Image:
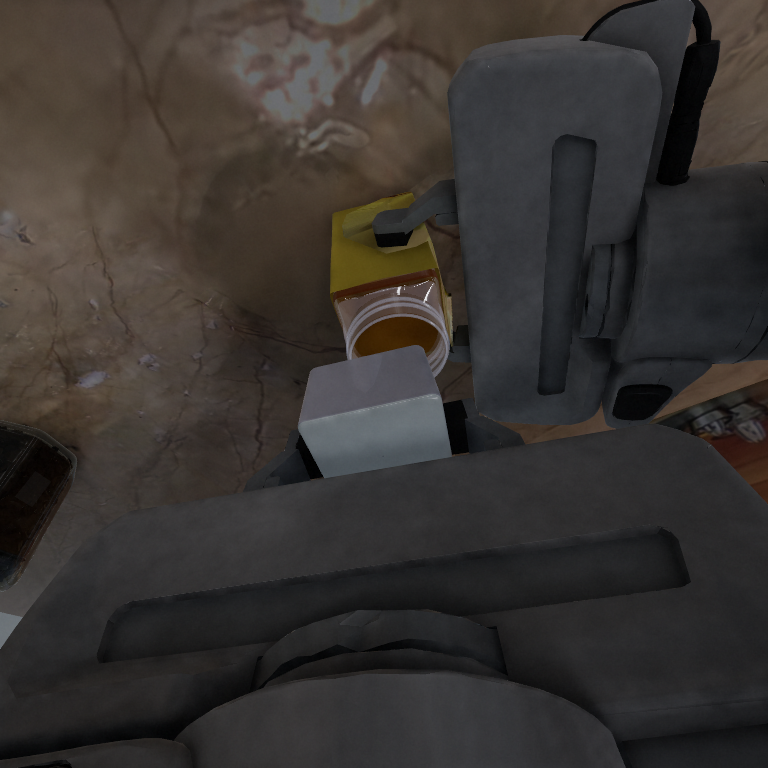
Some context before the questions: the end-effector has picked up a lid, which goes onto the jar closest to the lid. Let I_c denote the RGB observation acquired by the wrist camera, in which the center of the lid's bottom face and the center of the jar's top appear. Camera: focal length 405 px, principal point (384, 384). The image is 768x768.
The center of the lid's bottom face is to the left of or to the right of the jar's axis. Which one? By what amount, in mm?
left, 12 mm
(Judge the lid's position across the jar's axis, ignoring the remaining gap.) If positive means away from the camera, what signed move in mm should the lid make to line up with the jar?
-11 mm
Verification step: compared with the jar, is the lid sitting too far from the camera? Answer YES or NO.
YES
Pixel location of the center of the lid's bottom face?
(377, 398)
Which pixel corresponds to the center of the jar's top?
(399, 357)
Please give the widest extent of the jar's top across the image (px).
101 px
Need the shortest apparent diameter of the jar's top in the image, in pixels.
77 px
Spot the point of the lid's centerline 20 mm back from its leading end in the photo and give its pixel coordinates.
(380, 429)
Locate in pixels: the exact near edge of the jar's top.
(394, 314)
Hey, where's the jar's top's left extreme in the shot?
(348, 363)
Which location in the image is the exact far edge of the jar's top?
(402, 392)
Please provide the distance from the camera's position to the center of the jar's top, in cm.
19.4 cm
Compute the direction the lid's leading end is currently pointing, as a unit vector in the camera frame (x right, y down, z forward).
[-0.07, -0.64, 0.76]
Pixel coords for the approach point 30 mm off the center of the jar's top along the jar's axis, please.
(406, 401)
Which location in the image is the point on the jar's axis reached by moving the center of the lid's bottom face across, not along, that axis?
(402, 378)
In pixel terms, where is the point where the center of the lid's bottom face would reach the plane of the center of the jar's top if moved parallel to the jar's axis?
(375, 376)
